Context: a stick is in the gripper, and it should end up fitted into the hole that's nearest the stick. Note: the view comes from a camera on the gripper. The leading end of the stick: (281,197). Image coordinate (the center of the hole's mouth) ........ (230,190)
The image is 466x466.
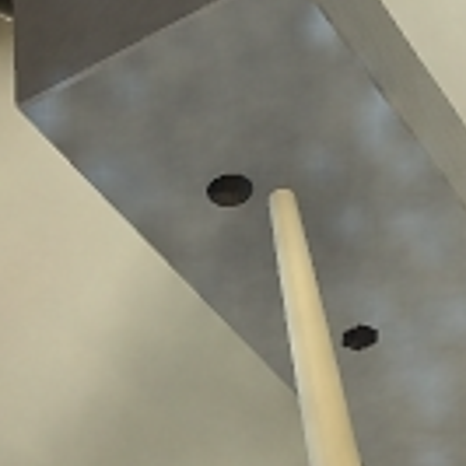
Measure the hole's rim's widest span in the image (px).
47
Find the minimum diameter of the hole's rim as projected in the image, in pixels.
33
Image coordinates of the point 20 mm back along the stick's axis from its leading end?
(303,305)
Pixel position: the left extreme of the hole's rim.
(207,194)
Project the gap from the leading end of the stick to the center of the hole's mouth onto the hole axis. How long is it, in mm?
1.4 mm
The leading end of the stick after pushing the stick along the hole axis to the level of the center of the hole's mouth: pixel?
(280,189)
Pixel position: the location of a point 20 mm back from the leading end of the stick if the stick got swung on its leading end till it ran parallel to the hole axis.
(304,319)
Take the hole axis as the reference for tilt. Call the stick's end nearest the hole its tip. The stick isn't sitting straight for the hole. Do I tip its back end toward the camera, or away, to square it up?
Away
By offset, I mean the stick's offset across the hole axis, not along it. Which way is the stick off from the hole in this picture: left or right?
right
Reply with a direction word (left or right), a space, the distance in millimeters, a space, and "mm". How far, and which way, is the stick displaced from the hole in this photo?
right 6.1 mm
